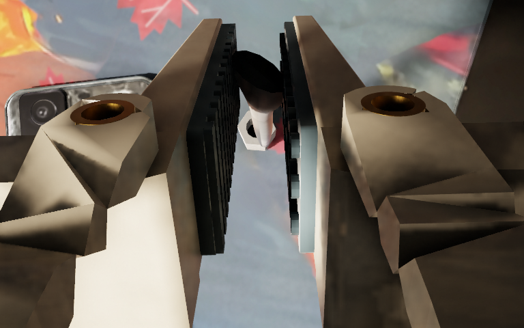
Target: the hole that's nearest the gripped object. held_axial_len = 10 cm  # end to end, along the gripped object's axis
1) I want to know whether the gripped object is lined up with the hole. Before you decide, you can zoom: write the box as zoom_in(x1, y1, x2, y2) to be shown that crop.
zoom_in(220, 90, 320, 190)
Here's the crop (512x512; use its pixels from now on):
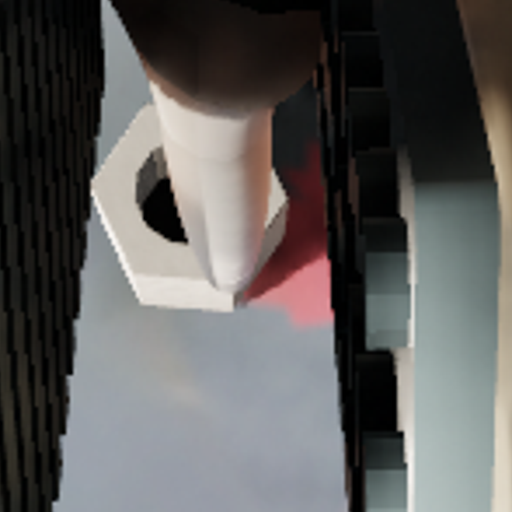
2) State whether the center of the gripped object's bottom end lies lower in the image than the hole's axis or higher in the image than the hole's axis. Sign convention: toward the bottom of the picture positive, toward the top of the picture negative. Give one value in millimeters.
9
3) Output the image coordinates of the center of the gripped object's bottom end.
(228, 270)
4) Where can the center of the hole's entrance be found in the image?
(188, 191)
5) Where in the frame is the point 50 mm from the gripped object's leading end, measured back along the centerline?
(218, 154)
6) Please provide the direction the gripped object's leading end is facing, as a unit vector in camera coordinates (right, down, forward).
[0.02, 0.09, 1.00]
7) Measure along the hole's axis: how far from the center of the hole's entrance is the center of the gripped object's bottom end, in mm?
Hard to tell from nearly end-on: about 9 to 31 mm. A look from the side would help.
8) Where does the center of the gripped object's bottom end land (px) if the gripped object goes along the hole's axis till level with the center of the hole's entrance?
(228, 299)
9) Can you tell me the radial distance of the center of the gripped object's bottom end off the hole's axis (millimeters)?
10 mm
